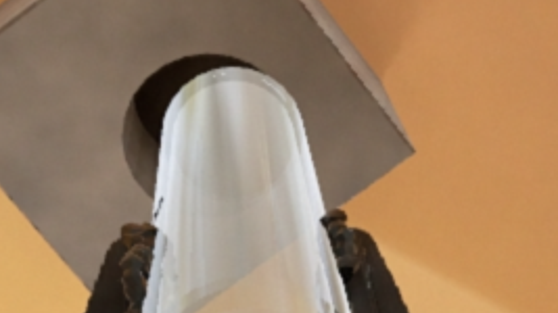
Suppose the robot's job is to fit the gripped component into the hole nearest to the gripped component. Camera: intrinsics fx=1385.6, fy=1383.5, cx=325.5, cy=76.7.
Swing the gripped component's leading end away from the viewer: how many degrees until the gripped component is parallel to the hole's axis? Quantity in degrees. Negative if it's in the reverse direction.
0
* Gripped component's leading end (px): (232, 133)
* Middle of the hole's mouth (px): (208, 137)
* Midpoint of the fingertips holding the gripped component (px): (240, 257)
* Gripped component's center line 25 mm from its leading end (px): (237, 198)
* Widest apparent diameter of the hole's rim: 173 px
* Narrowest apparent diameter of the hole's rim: 164 px
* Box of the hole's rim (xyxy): [121, 53, 294, 218]
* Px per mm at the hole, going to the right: 8.2
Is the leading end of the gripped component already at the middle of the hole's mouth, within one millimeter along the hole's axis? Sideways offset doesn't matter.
Yes
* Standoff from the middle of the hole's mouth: 0.2 mm
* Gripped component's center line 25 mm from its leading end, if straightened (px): (236, 199)
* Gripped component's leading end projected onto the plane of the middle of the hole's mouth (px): (232, 132)
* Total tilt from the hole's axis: 0°
